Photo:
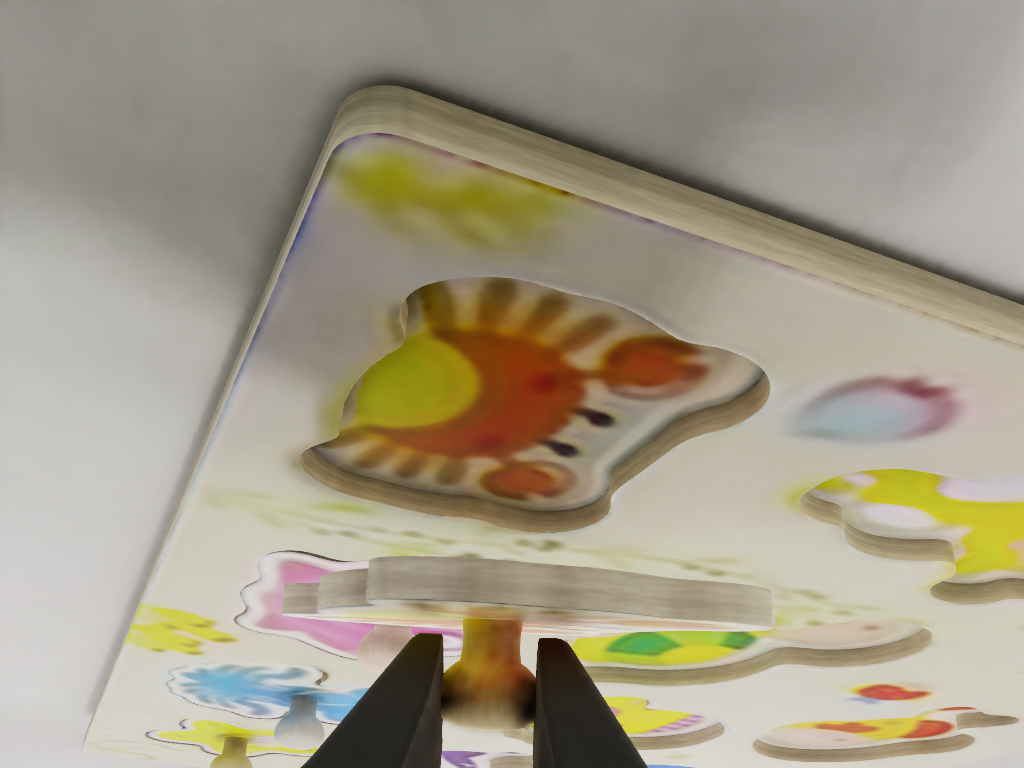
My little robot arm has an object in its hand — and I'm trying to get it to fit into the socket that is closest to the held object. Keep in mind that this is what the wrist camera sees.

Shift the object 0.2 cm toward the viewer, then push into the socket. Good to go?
No. Tilt the object's back end 15° toward the viewer, pivoting on its leading end. Then make that move, and slide it straight in.
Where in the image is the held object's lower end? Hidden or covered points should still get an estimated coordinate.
(505, 588)
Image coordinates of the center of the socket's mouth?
(518, 433)
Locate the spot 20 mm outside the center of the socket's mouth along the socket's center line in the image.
(508, 587)
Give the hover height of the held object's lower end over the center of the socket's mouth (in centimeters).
2.0
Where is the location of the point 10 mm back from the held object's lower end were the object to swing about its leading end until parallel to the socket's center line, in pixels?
(500, 675)
